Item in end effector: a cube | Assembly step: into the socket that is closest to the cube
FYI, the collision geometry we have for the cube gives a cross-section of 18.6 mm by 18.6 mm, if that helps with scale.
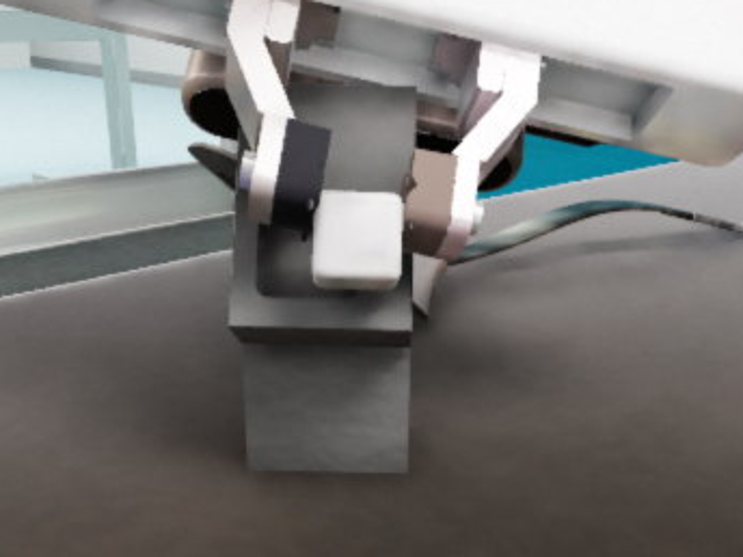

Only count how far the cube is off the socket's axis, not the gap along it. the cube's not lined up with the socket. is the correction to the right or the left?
to the left

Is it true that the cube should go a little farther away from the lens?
Yes

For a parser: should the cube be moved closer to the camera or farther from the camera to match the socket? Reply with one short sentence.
It should be moved farther from the camera.

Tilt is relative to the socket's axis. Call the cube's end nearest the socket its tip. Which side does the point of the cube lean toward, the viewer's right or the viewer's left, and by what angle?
The viewer's left, 3°

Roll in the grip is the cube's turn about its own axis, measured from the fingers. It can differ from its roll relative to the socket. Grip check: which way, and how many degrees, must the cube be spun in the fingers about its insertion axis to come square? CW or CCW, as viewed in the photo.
CW 8°

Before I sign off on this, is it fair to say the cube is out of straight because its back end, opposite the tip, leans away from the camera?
No

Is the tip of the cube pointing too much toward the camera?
No
